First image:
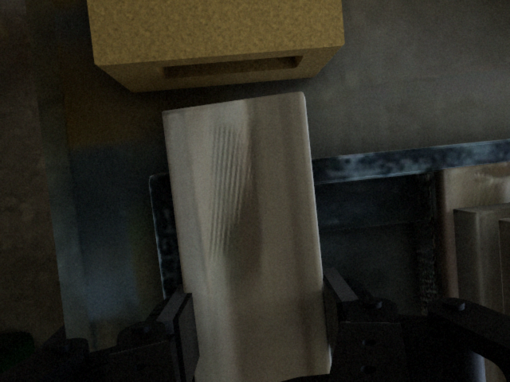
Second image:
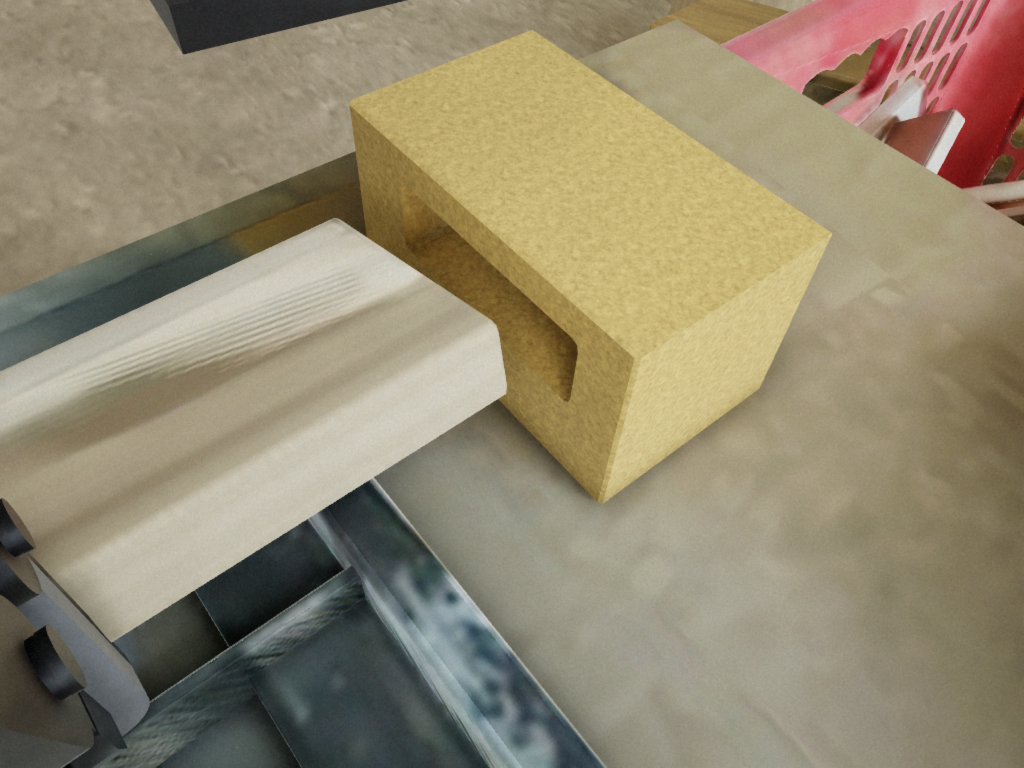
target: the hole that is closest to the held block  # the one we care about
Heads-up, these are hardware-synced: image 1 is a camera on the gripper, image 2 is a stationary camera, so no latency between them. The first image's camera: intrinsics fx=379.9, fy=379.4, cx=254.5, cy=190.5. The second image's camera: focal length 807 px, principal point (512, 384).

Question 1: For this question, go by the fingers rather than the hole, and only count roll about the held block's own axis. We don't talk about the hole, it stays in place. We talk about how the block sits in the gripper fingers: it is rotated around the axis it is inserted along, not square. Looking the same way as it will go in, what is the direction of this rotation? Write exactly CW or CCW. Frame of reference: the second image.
CCW
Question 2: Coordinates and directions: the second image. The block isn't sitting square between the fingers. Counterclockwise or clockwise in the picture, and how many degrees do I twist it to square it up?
Clockwise, 11°
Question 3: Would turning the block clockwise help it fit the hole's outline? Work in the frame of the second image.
Yes.
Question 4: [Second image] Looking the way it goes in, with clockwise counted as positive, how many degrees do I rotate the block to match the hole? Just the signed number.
+14
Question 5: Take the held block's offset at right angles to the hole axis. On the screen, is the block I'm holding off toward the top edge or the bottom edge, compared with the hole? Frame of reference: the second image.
top
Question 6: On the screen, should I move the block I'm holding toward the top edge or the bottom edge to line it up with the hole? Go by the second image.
bottom
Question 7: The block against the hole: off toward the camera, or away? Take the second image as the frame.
toward the camera
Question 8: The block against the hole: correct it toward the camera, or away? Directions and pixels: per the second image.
away
